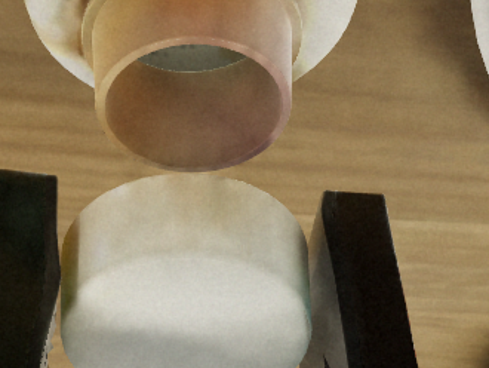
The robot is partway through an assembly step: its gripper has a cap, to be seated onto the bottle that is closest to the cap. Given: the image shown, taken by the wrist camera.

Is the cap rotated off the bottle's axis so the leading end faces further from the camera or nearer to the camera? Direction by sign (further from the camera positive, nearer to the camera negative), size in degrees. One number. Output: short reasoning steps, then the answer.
If it were straight, the cap would be seen about 52° from end-on
It's seen about 50° from end-on
Its rear end leans 52 - 50 = 2° nearer to the camera, so its leading end points further from the camera
Answer: +2
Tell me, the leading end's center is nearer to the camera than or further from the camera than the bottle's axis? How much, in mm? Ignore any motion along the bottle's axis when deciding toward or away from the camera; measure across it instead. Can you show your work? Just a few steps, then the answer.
Leading end at (183, 255), bottle at (192, 109)
Gap along the axis ≈ 13.8 mm
Pushed straight on, it lands at (182, 162)
Its miss has a component of 52.4 px further from the camera
Scale that way ≈ 5.92 px/mm
Offset = 52.4 / 5.92 = 8.9 mm
Answer: 8.9 mm further
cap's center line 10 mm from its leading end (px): (185, 328)
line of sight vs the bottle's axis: 46°
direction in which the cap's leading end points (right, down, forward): [0.03, -0.69, 0.72]
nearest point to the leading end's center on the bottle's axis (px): (195, 203)
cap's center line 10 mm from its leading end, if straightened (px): (185, 331)
